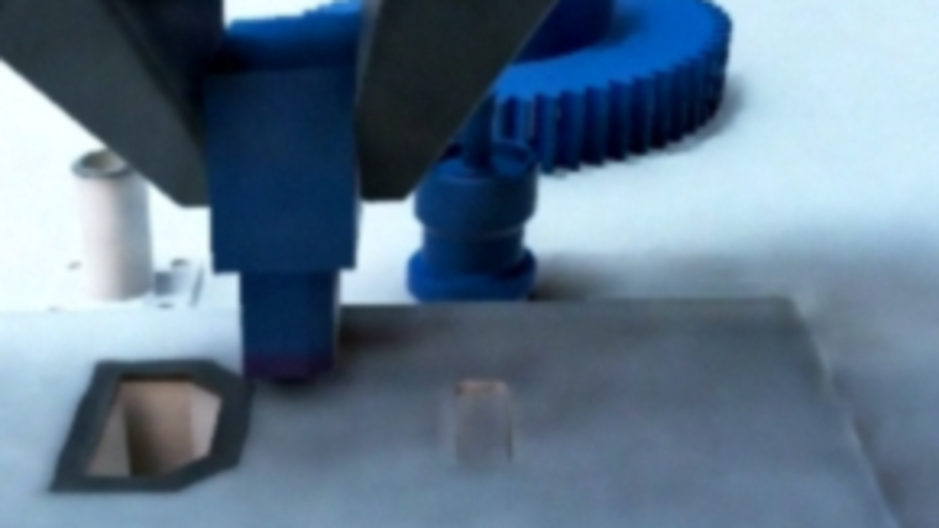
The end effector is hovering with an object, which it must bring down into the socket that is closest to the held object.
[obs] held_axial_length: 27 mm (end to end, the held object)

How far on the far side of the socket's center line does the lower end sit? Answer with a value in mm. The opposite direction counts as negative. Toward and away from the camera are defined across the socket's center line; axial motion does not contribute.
+11

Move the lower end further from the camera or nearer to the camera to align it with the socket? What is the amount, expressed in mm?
nearer, 11 mm

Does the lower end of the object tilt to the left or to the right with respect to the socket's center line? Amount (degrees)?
0°

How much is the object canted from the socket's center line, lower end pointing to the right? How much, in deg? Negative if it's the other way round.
0

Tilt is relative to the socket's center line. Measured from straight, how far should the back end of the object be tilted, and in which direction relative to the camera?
4°, toward the camera

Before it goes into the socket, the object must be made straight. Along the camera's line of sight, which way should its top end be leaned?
Toward the camera
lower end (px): [294, 341]
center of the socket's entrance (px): [159, 421]
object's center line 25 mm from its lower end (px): [289, 61]
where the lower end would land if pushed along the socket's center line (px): [294, 355]
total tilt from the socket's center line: 4°
